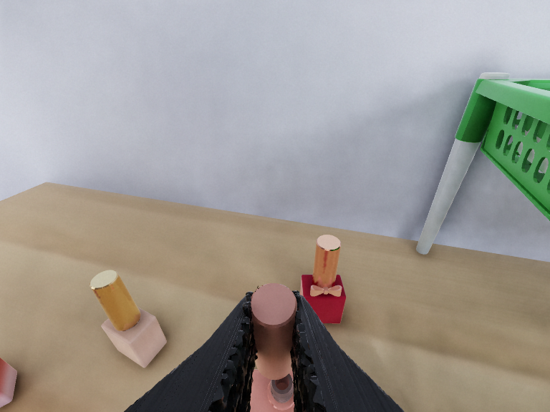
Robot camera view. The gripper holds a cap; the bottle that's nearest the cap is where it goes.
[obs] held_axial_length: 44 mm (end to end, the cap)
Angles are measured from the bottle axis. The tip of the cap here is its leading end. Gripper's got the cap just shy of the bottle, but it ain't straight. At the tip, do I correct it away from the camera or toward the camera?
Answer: Toward
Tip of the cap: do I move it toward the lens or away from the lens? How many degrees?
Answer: Toward the lens, 6°
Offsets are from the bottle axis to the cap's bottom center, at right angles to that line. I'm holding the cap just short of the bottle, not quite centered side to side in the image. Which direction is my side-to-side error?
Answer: Leftward.
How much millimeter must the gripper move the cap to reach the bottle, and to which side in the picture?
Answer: 3.1 mm to the right
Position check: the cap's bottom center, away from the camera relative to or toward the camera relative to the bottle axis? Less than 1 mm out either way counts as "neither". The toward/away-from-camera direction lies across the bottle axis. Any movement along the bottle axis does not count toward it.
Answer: Away
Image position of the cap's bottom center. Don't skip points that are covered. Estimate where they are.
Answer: (274,356)
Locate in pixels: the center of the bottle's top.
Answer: (282,381)
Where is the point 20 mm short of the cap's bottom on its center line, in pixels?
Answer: (274,335)
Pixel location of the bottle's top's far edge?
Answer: (281,369)
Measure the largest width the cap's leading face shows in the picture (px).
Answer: 44
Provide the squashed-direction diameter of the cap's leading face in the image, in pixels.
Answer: 40
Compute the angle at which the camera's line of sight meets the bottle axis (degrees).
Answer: 21
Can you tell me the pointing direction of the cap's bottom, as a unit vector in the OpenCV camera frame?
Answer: [0.01, 0.78, 0.62]
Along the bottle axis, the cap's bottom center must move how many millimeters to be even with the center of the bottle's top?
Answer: 20.5 mm
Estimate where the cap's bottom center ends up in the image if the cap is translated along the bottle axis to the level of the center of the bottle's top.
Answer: (275,378)
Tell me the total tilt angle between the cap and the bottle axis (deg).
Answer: 6
